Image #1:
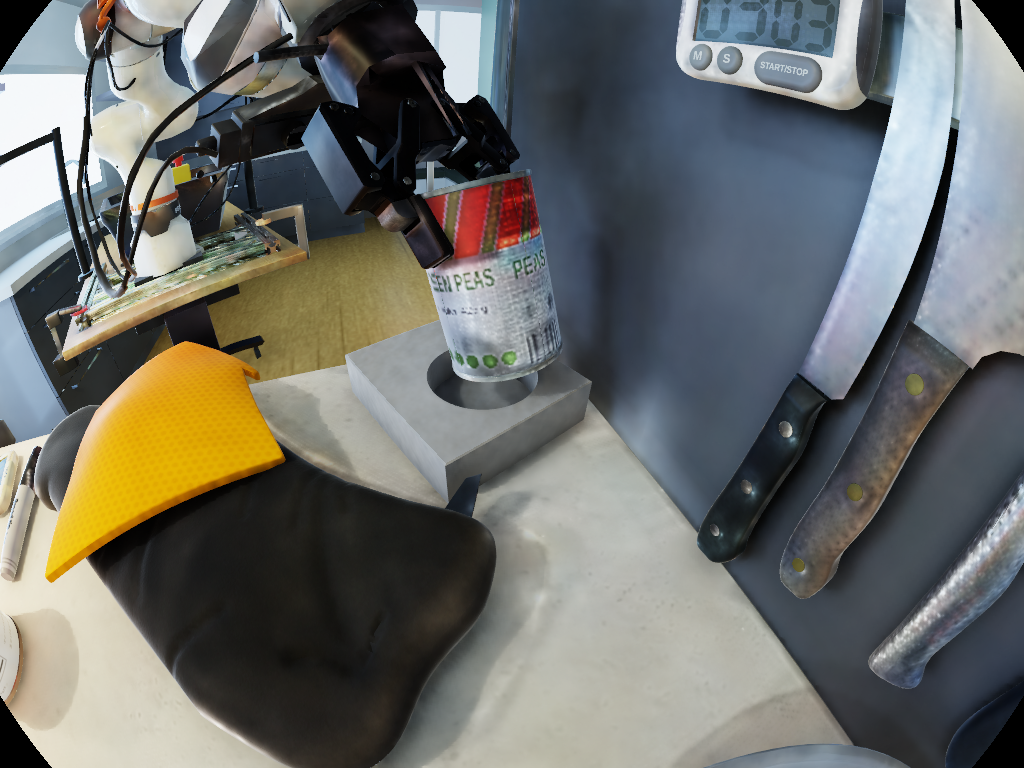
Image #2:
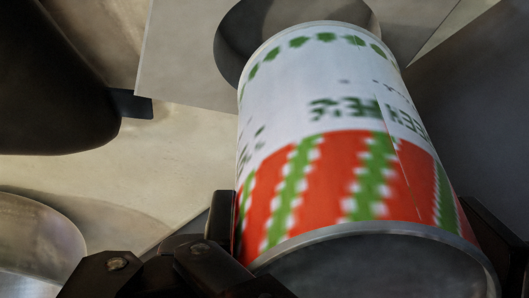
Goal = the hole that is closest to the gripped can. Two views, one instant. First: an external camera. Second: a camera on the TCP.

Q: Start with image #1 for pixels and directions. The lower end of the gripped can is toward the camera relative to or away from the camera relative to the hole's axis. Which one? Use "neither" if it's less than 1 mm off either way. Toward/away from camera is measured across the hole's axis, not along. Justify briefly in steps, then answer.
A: Image #1: leading end at (507,353), hole at (482,373)
Image #2: leading end at (318,96), hole at (296,52)
Let g be the gap along the axis, d the offset away from image #1's camera, and s the offset to the right in image #1
s ≈ 16.4 mm
In image #1 it looks 13.3 mm out along the axis: 0.81 g + 0.59 d - 0.02 s = 13.3
In image #2 it looks 8.4 mm across the axis (right is positive): 0.92 d + 0.4 s = 8.4
Solving: g = 15.4 mm, d = 2.0 mm
Answer: Away
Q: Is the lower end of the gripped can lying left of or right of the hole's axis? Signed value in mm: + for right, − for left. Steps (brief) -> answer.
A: Leading end at (507,353), hole at (482,373)
Gap along the axis ≈ 15.5 mm
Pushed straight in, it lands at (506,372)
Its miss has a component of 24.0 px right
Scale that way ≈ 1.47 px/mm
Offset = 24.0 / 1.47 = 16.3 mm
Answer: +16.3
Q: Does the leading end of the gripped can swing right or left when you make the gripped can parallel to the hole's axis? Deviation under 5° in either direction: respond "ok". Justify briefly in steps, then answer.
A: Leading end at (507,353)
50 mm back along its center line: (490,281)
If it were straight, that would be at (511,284)
The difference has a component of 20.5 px left
At about 1.64 px/mm, that's 20.5 / 1.64 = 12.5 mm
Its back end leans asin(12.5 / 50) = 14° that way, so its leading end points right
Answer: Left
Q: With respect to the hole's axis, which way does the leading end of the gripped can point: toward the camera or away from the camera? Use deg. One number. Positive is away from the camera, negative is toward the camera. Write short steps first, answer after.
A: If it were straight, the gripped can would be seen about 57° from end-on
It's seen about 65° from end-on
Its back end leans 65 - 57 = 8° away from the camera, so its leading end points toward the camera
Answer: -8
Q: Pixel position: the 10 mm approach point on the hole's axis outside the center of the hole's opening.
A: (482,360)
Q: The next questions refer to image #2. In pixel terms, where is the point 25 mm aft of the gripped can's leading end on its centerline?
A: (324,129)
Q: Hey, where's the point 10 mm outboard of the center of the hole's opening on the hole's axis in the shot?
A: (298,68)
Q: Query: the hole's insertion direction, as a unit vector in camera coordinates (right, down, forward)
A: [-0.02, -0.82, 0.57]
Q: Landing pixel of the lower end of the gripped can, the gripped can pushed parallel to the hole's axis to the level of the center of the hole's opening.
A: (316,72)
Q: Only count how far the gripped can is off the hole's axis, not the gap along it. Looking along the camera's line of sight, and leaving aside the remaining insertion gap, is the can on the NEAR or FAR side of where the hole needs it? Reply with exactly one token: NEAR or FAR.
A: FAR
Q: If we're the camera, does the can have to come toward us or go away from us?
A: toward us
